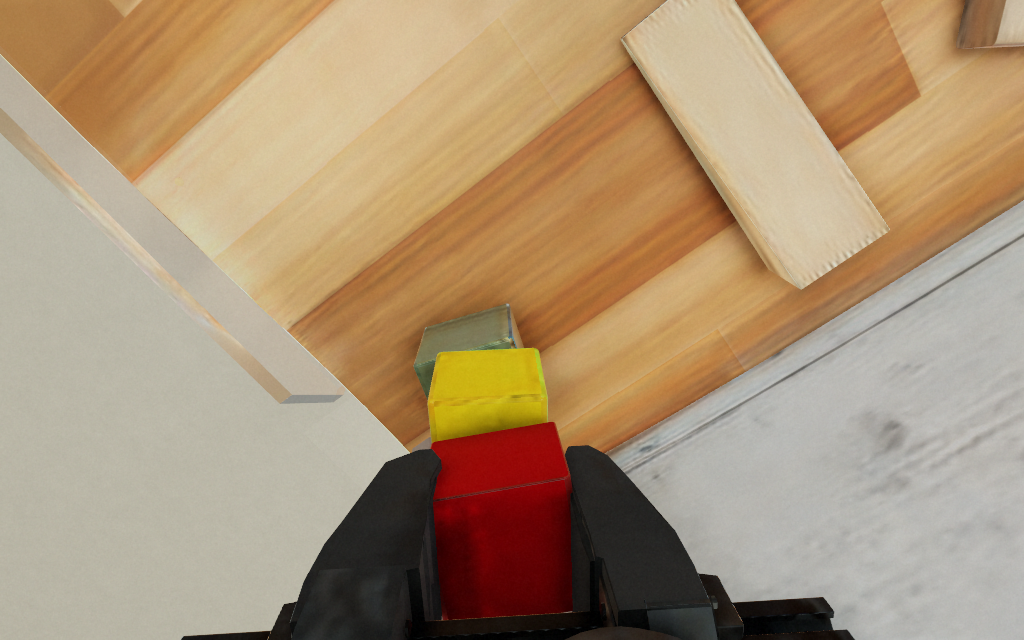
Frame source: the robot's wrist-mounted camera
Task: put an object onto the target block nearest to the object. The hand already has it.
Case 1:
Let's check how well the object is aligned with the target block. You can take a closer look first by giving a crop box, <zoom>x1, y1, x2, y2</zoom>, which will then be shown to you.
<zoom>280, 270, 650, 640</zoom>
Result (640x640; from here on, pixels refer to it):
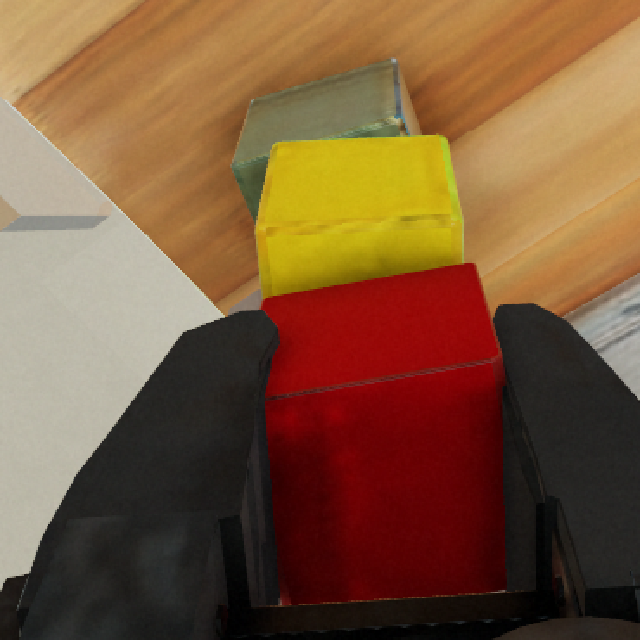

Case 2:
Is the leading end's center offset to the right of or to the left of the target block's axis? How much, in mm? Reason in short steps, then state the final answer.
Leading end at (386, 372), target block at (364, 312)
Gap along the axis ≈ 6.4 mm
Pushed straight on, it lands at (385, 344)
Its miss has a component of 20.6 px right
Scale that way ≈ 6.98 px/mm
Offset = 20.6 / 6.98 = 3.0 mm
Final answer: right, 3.0 mm

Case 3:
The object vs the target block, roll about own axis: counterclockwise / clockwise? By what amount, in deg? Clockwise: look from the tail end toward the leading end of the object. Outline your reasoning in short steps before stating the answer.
Across its leading end, its midline runs from (281, 390) to (491, 354)
Matched to the target block, that would run from (279, 377) to (492, 367)
So it's rolled about 7° counterclockwise
Final answer: counterclockwise, 7°

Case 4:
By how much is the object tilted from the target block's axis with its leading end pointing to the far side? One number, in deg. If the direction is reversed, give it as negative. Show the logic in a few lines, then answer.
Leading end at (386, 372)
20 mm back along its center line: (388, 452)
If it were straight, that would be at (389, 479)
The difference has a component of 25.0 px to the near side
At about 6.61 px/mm, that's 25.0 / 6.61 = 3.8 mm
Its tail end leans asin(3.8 / 20) = 11° that way, so its leading end points to the far side
Final answer: 11

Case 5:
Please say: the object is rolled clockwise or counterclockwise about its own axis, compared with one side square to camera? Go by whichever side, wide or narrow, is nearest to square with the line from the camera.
counterclockwise

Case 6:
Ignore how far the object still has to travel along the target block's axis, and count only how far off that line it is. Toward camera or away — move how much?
5.4 mm toward the camera.

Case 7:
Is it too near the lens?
No

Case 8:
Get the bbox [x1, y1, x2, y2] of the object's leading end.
[261, 260, 505, 480]

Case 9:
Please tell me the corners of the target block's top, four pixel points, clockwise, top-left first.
(253, 227), (464, 218), (466, 390), (270, 400)

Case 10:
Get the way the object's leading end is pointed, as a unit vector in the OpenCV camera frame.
[-0.03, -0.19, 0.98]
